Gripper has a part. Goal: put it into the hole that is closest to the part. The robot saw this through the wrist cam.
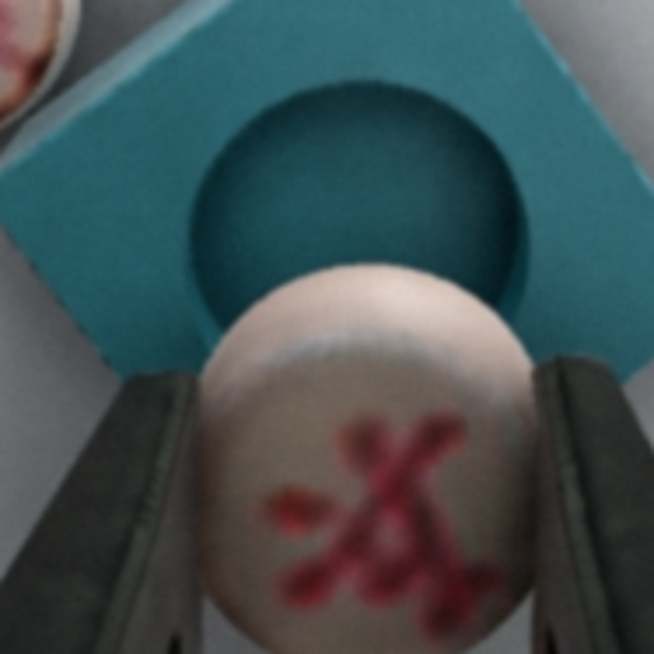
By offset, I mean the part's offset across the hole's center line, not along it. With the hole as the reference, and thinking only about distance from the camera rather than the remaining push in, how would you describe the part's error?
Further from the camera than the target
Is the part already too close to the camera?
No
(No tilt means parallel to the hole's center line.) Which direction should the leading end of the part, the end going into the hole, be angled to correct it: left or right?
left
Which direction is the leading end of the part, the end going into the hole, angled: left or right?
right
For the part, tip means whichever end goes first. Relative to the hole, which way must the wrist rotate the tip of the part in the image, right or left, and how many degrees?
Left, 5 degrees
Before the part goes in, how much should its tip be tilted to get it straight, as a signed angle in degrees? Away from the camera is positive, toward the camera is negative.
+5°
